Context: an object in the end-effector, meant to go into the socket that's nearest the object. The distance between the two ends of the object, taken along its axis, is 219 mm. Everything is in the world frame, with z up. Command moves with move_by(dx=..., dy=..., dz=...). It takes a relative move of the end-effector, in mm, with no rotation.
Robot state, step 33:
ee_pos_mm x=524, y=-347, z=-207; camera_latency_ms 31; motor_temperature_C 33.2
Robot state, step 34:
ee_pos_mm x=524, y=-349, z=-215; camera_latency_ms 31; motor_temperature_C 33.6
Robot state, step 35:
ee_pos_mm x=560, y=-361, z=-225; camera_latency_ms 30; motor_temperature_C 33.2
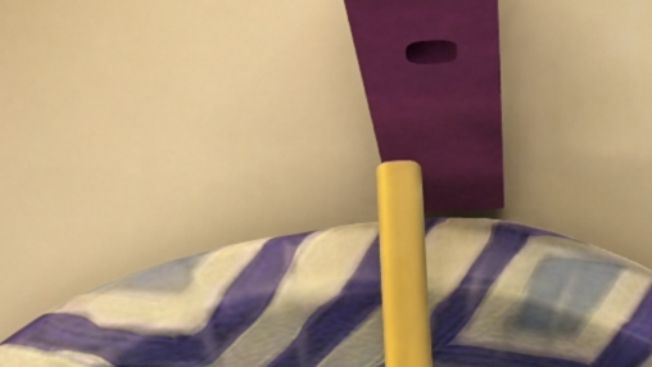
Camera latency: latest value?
30 ms

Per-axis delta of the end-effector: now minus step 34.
x=36, y=-12, z=-10
